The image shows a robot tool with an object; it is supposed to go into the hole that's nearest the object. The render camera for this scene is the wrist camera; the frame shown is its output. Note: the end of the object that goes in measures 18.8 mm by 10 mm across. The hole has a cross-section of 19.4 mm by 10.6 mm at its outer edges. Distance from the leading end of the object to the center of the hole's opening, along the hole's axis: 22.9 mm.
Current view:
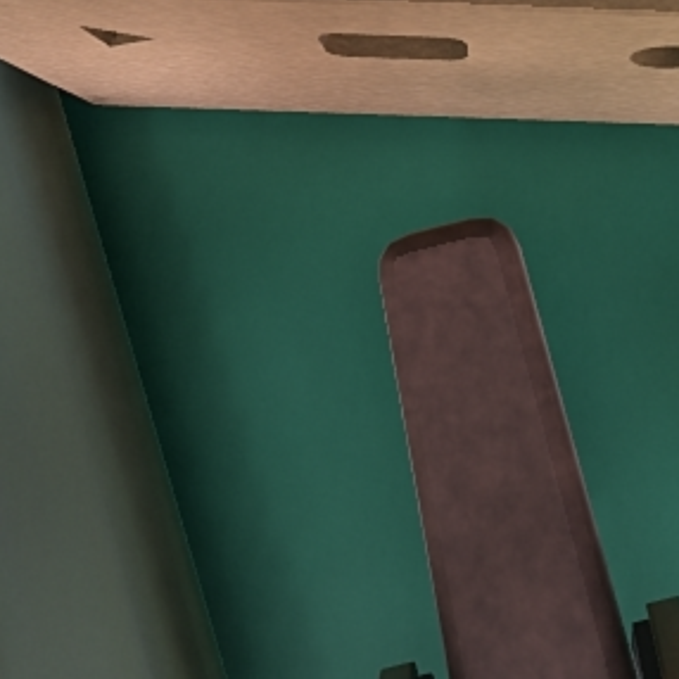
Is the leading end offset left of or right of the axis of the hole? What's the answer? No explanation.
right

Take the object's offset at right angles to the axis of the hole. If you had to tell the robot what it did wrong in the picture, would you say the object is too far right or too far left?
I'd say it's too far right.

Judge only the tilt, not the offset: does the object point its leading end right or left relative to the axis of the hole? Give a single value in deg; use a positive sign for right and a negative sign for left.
-15

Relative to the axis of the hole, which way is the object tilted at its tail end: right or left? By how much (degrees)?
right, 15 deg

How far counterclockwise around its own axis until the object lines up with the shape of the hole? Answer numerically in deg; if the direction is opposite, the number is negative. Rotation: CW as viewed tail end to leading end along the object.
-7

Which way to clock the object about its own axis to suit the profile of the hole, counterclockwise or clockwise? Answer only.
clockwise

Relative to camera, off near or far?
Far

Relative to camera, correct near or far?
Near

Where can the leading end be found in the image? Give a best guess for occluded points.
[442, 226]

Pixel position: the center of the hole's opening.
[394, 47]

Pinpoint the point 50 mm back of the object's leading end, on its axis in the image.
[534, 646]
